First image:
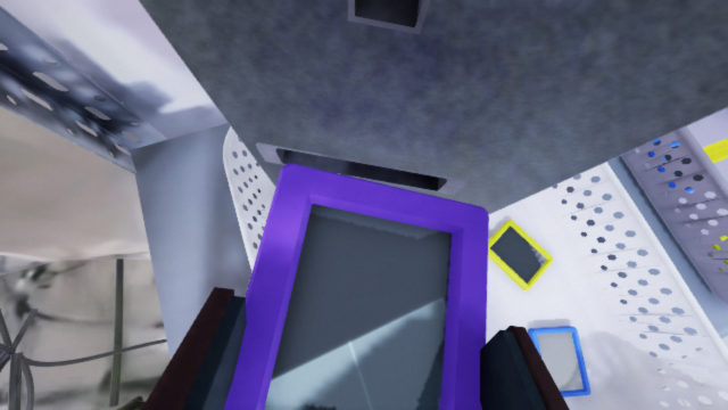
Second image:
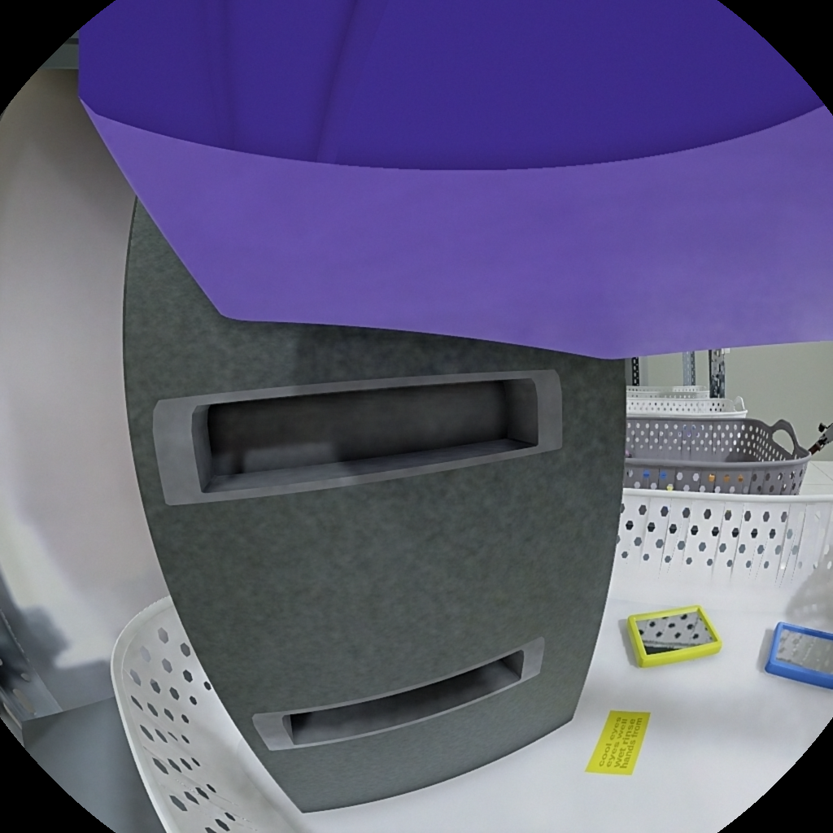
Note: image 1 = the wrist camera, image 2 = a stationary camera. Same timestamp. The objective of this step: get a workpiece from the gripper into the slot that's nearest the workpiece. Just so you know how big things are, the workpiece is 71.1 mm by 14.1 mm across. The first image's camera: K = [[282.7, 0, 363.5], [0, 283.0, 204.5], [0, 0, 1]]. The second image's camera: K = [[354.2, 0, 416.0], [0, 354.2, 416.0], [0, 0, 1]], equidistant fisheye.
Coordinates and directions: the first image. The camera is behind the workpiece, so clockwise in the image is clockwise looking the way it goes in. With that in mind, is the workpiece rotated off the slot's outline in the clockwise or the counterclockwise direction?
It's rotated off in the clockwise direction.

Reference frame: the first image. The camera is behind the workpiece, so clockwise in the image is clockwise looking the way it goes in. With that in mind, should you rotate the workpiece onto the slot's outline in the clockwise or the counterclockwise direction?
Rotate it in the counterclockwise direction.

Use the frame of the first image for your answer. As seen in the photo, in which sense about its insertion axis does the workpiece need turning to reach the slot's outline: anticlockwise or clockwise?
anticlockwise

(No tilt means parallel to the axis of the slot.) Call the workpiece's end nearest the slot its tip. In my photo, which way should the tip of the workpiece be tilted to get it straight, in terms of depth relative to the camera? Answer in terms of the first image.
Toward the camera

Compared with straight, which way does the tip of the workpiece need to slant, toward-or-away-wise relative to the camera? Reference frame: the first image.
Toward the camera

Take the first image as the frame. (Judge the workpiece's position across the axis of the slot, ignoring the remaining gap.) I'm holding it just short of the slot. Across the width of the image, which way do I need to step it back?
To the left.

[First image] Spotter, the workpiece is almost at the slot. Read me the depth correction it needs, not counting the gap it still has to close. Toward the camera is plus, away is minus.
-22.1 mm
